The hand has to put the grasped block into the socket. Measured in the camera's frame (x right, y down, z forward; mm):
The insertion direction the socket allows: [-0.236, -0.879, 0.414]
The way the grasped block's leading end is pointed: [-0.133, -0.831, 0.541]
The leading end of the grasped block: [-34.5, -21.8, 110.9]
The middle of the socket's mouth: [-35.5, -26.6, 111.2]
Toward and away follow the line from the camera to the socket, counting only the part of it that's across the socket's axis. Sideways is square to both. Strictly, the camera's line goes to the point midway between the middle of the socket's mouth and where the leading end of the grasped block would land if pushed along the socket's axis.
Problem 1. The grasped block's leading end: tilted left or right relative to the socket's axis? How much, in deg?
Right, 7°
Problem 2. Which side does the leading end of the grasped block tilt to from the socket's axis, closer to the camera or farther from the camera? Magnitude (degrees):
Farther, 7°
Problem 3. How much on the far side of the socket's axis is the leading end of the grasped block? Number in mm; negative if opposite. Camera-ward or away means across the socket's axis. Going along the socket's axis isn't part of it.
2
